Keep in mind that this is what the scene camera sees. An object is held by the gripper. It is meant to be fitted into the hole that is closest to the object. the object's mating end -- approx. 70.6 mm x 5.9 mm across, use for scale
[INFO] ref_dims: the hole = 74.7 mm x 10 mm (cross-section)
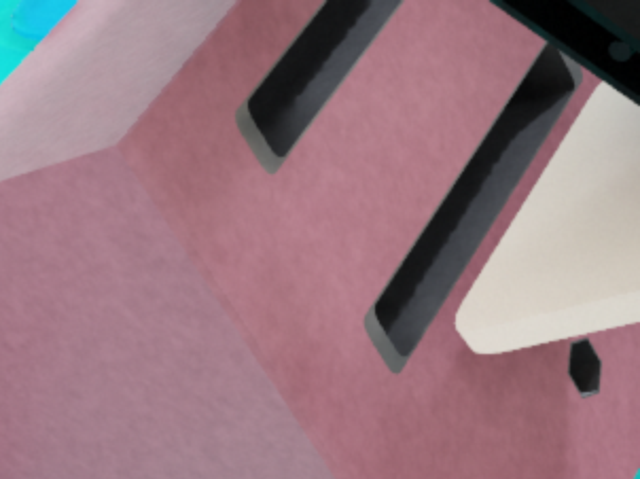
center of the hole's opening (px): (482, 189)
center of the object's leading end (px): (535, 208)
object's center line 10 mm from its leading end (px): (587, 192)
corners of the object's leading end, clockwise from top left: (597, 77), (615, 105), (465, 354), (444, 324)
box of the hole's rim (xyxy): [371, 36, 577, 362]
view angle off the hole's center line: 56.6°
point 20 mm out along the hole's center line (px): (591, 162)
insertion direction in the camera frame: [-0.69, 0.13, 0.71]
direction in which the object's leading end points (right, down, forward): [-0.64, 0.16, 0.75]
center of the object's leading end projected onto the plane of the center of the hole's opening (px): (489, 218)

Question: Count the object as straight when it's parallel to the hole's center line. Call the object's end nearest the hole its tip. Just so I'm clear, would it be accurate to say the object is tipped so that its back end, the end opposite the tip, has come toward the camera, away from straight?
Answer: Yes

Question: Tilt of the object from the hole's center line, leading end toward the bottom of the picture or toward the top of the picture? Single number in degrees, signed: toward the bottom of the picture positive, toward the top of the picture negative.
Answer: 2.8

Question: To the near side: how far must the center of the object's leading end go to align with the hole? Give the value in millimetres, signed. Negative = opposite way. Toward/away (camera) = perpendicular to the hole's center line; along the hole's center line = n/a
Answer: 0

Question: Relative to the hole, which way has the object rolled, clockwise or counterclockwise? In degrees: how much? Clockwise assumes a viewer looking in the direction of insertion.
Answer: counterclockwise, 0.8°

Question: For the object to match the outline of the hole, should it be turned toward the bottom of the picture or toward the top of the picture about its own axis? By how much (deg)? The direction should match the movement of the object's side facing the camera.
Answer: up, 0.8°
